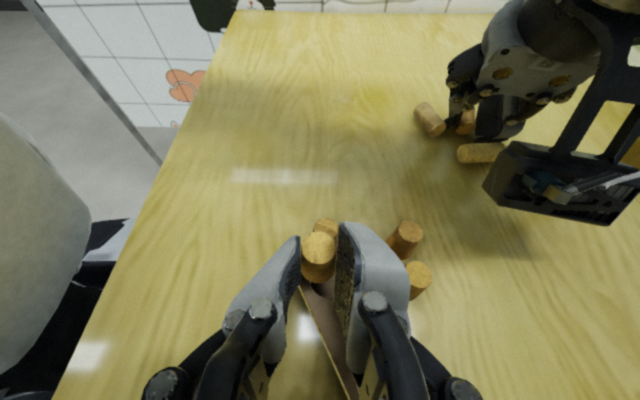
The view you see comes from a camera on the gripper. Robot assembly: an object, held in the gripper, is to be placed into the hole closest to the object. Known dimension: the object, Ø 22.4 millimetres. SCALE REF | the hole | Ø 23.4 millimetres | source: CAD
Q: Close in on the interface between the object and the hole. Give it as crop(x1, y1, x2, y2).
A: crop(260, 230, 360, 330)
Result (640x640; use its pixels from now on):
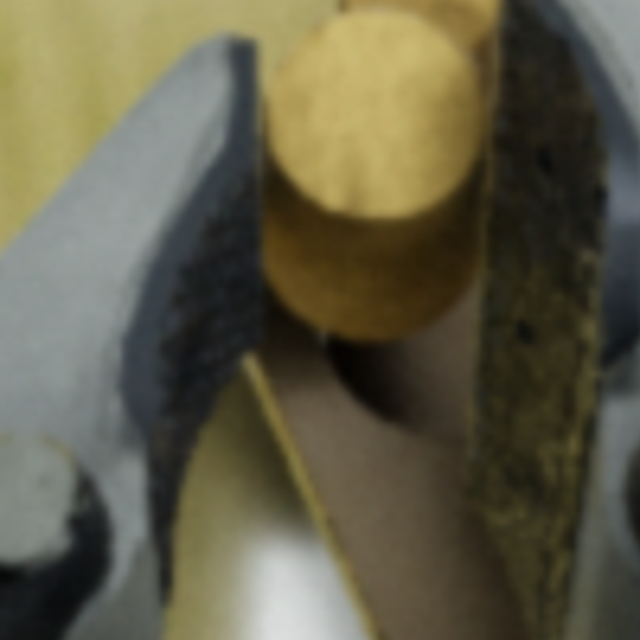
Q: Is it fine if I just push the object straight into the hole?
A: No. Shift the object 0.007 m to the right and 0.005 m toward the viewer. Then slide it straight in.
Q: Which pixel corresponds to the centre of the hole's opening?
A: [435, 310]
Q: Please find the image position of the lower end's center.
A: [371, 221]
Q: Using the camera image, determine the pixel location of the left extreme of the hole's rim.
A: [319, 300]
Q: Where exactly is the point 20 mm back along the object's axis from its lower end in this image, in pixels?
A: [374, 152]
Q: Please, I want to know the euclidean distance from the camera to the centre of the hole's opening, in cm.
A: 16.1 cm
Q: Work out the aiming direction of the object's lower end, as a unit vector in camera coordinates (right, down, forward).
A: [-0.02, 0.53, 0.85]
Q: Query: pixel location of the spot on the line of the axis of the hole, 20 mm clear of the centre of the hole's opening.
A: [444, 251]
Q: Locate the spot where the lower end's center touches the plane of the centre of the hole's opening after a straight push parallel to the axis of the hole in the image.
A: [371, 257]
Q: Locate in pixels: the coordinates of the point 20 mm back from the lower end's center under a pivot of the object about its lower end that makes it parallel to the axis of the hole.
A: [372, 147]
